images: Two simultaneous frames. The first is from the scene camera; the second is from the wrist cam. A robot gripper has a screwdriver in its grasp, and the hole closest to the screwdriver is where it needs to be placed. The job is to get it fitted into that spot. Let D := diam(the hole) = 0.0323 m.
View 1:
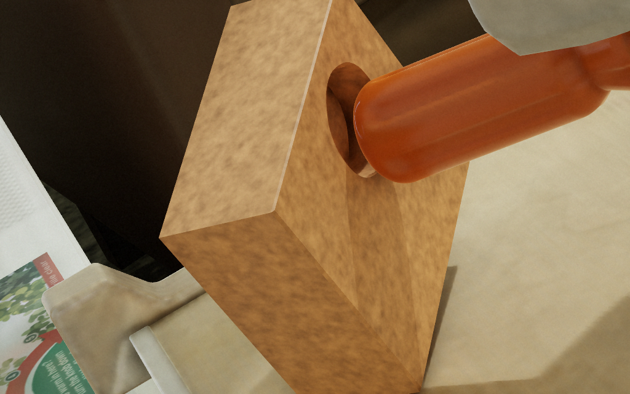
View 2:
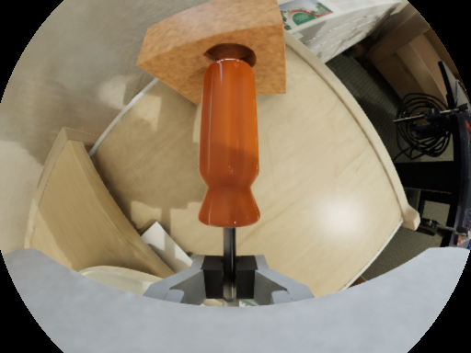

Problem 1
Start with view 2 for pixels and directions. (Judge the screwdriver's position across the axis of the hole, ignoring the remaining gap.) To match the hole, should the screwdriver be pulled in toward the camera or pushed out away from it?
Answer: Pulled in
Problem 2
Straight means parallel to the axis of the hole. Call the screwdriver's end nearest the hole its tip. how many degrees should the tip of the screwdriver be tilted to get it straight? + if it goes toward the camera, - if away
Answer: +8°
